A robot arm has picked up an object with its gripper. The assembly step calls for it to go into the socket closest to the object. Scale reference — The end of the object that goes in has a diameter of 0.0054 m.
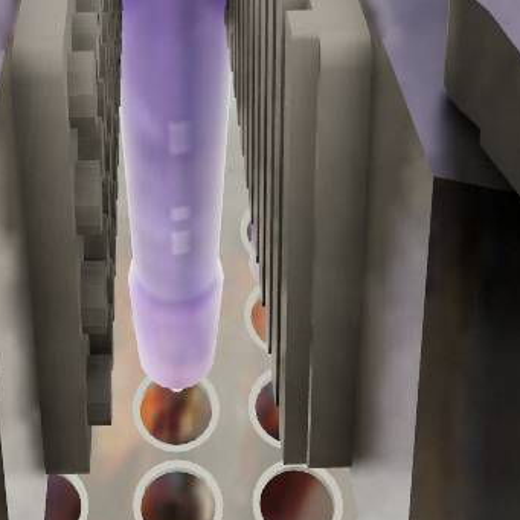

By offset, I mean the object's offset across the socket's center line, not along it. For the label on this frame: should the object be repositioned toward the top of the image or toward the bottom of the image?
Top
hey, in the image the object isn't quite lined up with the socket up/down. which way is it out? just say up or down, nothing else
down
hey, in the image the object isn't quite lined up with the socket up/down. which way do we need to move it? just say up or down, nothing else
up
